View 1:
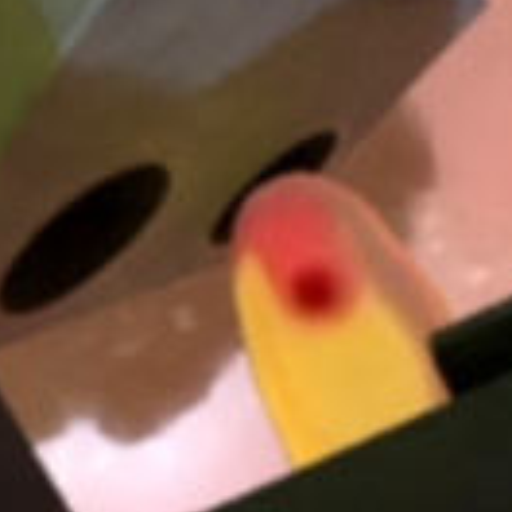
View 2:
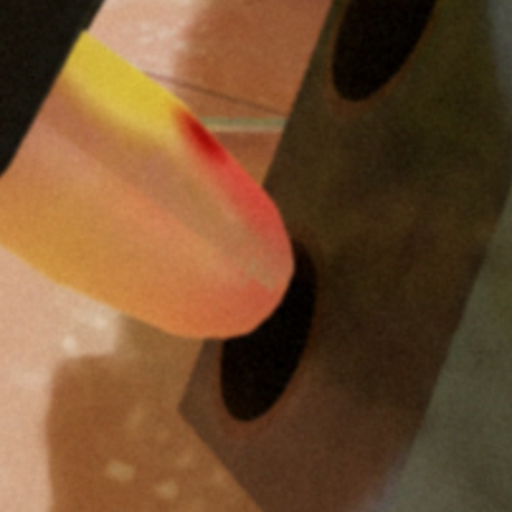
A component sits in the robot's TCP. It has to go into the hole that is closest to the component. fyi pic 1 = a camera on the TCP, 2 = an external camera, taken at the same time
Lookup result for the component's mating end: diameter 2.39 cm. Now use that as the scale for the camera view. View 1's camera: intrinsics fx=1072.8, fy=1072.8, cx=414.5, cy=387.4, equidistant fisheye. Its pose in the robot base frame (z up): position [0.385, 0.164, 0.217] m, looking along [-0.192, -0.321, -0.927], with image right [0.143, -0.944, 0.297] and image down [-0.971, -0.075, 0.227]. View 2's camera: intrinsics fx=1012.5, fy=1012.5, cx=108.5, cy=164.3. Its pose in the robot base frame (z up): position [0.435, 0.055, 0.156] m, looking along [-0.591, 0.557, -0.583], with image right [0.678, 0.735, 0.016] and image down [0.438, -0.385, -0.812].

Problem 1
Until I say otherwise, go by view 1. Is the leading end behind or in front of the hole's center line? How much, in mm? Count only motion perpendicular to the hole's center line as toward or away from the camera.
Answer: 4.3 mm in front

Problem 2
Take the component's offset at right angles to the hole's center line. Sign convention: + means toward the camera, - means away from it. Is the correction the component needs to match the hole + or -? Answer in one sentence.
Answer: The correction is -.

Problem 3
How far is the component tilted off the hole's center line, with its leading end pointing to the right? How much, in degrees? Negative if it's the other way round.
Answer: +15

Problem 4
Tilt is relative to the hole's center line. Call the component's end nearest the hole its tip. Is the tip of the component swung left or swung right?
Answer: It's swung right.

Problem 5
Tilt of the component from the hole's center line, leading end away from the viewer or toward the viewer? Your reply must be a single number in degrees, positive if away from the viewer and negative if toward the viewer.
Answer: +9
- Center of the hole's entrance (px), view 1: (274, 189)
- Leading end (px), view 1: (275, 188)
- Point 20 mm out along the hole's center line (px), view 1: (364, 290)
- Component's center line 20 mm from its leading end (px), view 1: (333, 310)
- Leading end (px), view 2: (273, 302)
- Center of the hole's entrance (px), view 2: (264, 328)
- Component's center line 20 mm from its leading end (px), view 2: (147, 213)
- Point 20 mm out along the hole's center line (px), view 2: (125, 281)
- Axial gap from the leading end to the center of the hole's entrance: 1.0 mm
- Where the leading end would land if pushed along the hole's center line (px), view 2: (281, 305)
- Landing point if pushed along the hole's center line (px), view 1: (270, 182)

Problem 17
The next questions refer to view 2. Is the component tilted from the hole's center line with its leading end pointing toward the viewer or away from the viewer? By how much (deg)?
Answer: 8° toward

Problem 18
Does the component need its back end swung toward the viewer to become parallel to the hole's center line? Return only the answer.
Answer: Yes
